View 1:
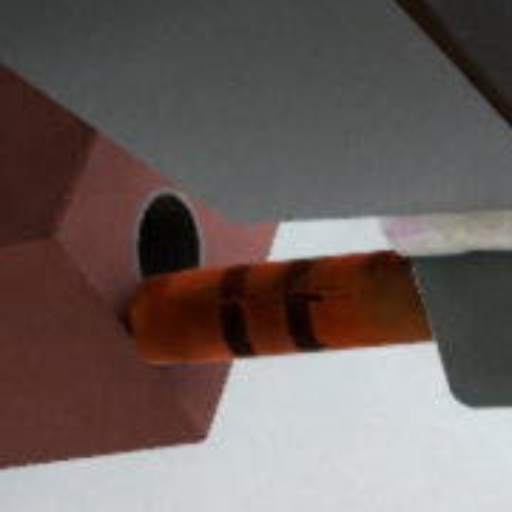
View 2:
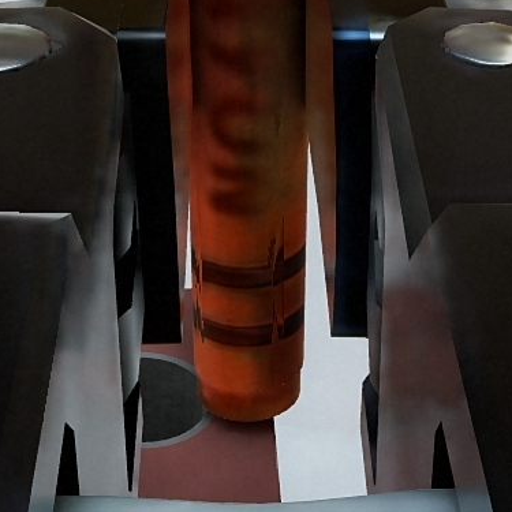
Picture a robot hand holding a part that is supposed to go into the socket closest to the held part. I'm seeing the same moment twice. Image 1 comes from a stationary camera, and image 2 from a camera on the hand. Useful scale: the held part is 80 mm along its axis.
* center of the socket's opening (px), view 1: [169, 251]
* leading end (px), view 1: [147, 320]
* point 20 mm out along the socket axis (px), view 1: [346, 220]
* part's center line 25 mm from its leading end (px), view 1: [392, 296]
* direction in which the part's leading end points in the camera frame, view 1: [-0.95, 0.06, 0.30]
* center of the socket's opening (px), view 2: [141, 398]
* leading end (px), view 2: [249, 396]
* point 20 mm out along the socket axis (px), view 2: [144, 245]
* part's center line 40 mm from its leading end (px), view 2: [245, 16]
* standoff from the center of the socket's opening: 1 mm
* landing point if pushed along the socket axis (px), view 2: [248, 403]
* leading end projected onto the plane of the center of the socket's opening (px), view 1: [138, 321]
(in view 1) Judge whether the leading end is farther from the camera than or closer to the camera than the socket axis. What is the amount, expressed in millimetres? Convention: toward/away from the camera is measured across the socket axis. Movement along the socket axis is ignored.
closer, 8 mm
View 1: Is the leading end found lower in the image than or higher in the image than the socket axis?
lower
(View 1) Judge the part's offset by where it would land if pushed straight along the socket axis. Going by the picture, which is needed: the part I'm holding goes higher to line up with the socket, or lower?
higher
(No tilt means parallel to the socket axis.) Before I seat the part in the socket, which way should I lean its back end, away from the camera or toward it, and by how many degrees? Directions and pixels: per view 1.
Toward the camera, by 8 degrees.
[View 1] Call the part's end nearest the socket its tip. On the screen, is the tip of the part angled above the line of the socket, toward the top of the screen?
Yes
